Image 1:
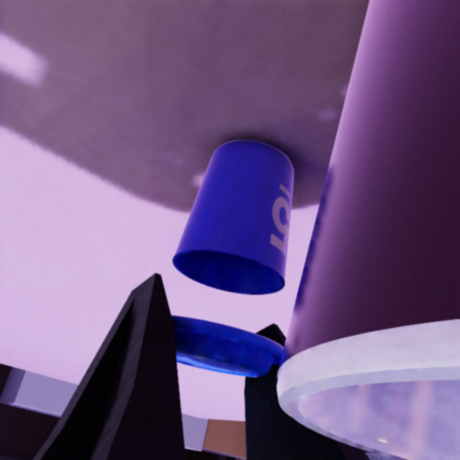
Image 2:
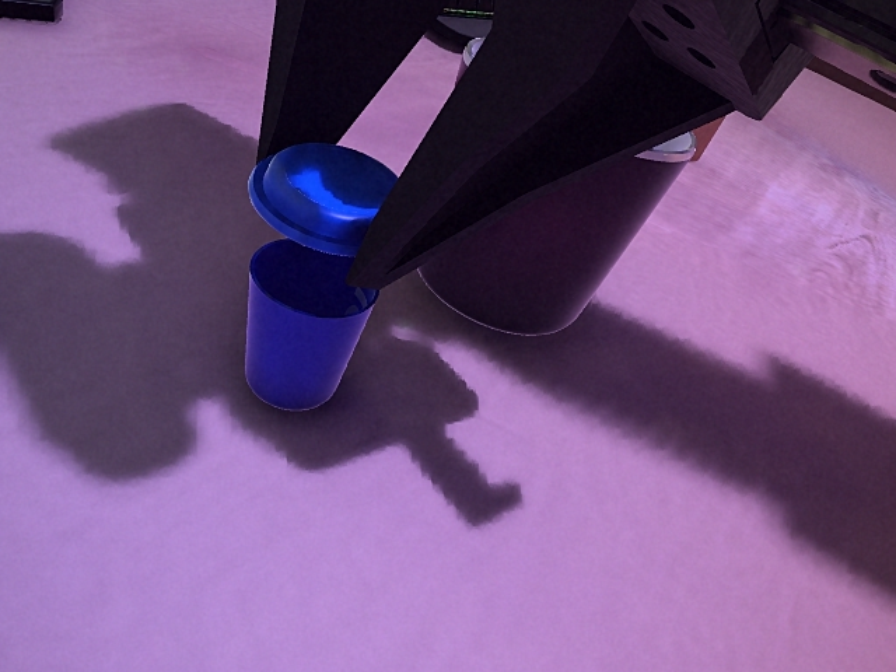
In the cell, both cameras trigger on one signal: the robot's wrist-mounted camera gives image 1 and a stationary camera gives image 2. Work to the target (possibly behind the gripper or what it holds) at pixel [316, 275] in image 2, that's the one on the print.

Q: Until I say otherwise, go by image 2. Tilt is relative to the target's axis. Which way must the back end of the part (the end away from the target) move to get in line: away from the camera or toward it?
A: Away from the camera
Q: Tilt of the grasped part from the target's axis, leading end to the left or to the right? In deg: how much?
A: Right, 1°
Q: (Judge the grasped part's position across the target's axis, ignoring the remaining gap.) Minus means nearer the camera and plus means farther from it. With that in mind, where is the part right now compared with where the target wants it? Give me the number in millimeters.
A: +3.5 mm
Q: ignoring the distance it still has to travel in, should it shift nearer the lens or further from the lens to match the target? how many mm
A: nearer the lens, 3.5 mm
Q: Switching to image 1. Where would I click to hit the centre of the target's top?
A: (228, 273)
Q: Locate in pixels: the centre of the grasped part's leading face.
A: (212, 334)
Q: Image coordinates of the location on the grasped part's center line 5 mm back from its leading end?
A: (207, 354)
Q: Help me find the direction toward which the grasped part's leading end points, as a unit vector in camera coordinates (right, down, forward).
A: [0.21, -0.92, 0.35]
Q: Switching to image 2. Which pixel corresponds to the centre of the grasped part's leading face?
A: (335, 205)
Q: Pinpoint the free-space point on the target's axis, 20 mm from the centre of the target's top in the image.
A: (334, 203)
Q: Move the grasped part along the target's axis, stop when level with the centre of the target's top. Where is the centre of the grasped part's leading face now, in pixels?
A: (320, 267)
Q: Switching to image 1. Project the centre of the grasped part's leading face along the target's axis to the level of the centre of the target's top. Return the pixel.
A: (227, 269)
